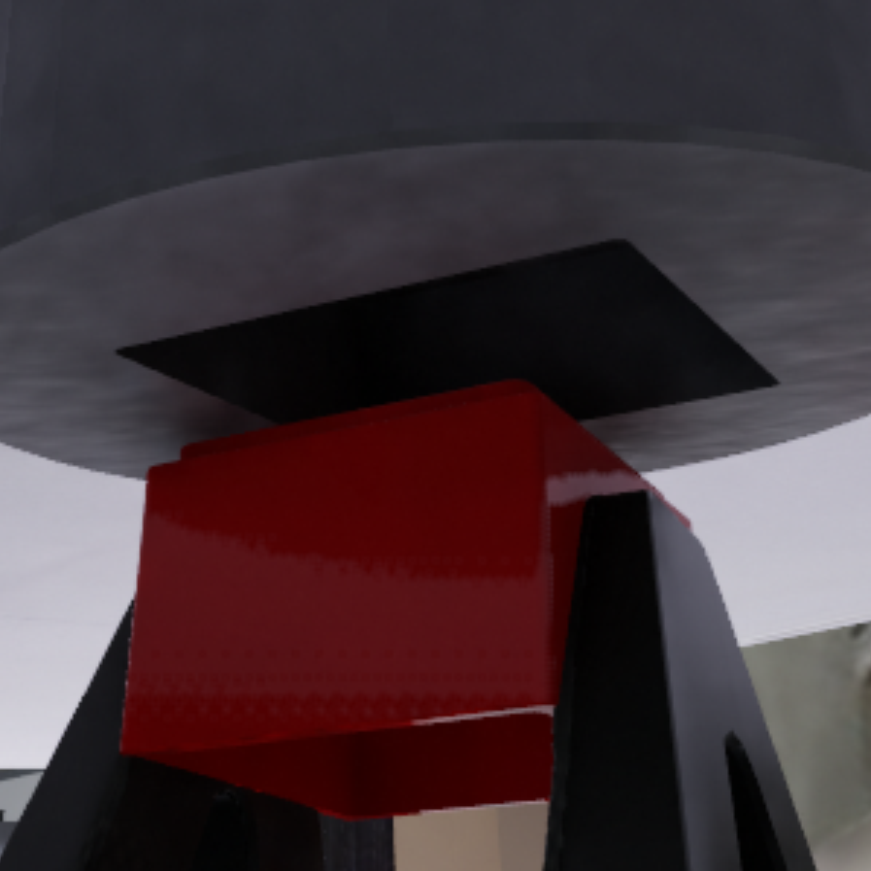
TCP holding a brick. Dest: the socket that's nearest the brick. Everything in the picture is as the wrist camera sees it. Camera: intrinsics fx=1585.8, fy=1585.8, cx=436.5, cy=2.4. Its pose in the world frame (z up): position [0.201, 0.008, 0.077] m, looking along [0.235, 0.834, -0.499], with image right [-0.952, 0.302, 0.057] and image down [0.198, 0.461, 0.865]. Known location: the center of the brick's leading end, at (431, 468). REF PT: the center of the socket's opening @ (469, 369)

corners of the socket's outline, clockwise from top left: (108, 350), (624, 237), (782, 385), (363, 460)
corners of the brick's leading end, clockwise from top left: (172, 441), (524, 370), (668, 493), (359, 544)
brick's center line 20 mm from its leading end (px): (433, 752)
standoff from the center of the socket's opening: 1.8 mm
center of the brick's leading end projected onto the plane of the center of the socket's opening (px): (430, 445)
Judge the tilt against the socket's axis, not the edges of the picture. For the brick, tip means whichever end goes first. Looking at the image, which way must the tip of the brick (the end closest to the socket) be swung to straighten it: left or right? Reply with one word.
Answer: left
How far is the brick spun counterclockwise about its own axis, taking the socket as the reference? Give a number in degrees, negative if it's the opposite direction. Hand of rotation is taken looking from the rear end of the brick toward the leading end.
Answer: 1
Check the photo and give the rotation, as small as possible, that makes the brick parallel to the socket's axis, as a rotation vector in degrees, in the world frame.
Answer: [-6, -1, 0]
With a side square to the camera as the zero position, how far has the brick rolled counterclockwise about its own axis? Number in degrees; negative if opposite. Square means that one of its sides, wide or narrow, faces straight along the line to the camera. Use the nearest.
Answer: 27
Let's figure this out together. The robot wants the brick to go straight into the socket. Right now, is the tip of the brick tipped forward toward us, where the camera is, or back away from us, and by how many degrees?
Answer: Back away from us, 6 degrees.
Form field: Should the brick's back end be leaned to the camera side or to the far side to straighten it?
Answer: The back end should be leaned 6° to the far side.
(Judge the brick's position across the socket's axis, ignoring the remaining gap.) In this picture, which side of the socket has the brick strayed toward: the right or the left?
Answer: It has strayed toward the left.
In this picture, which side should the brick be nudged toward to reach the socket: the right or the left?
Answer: It should be nudged toward the right.
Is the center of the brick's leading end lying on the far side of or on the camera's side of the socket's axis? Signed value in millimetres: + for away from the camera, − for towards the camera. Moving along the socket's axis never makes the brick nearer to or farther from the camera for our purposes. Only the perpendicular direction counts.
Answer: 19.1
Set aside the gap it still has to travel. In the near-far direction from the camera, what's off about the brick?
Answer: It's too far from the camera.
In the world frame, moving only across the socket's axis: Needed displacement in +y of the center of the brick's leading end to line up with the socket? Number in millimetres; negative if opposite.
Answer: -17.4
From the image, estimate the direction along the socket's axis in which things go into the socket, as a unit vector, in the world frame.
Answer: [0.00, 0.00, -1.00]
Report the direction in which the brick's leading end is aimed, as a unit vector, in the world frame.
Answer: [-0.02, 0.11, -0.99]
